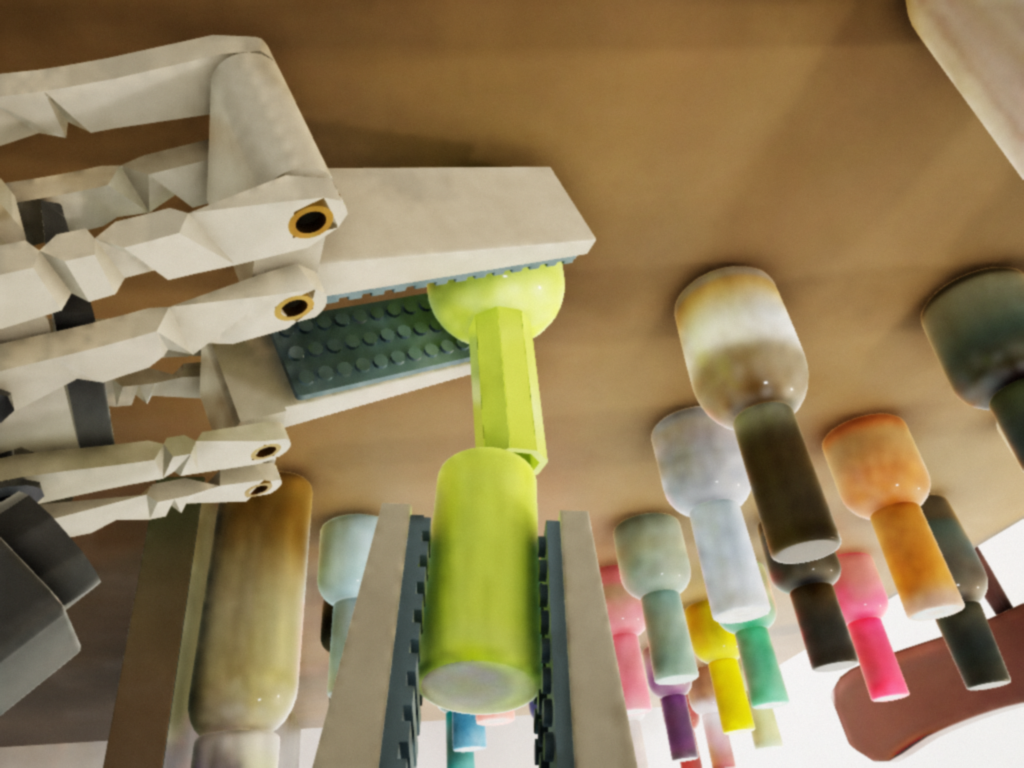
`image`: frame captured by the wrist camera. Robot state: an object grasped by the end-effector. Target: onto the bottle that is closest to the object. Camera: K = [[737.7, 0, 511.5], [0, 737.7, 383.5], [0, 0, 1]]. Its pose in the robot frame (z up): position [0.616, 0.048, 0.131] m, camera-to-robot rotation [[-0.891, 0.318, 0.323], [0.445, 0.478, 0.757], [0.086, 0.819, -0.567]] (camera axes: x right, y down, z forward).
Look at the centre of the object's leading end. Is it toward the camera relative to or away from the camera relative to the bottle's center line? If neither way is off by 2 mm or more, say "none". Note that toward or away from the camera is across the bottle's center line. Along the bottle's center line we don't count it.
toward

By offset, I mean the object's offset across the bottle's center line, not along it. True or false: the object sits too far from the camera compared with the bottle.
False

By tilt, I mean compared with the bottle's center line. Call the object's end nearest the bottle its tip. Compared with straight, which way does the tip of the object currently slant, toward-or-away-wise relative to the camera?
Away from the camera

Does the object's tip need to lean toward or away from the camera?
It needs to lean toward the camera.

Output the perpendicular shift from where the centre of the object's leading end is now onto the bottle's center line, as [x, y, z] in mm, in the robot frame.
[-1.2, 8.3, 0.0]

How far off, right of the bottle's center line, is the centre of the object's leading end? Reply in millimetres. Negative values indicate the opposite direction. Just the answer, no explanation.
-4.6

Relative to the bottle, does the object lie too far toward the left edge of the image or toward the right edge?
It lies too far toward the left edge.
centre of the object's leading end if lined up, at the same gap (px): x=515, y=493

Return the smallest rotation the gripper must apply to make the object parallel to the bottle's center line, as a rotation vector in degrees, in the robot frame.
[-14, 1, 0]
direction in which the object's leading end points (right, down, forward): [0.01, -0.67, 0.74]
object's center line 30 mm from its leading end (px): x=480, y=642
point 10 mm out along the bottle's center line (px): x=517, y=515

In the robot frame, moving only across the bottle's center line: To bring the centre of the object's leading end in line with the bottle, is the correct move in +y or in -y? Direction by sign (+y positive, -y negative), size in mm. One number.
8.3

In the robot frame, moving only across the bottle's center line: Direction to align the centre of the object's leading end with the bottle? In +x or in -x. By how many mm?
-x, 1.2 mm
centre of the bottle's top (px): x=512, y=465
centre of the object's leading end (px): x=487, y=478
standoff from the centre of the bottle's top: 5.8 mm
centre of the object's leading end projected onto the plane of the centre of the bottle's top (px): x=484, y=448

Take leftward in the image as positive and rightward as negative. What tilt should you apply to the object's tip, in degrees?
5°

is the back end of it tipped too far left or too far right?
left
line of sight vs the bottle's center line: 62 degrees
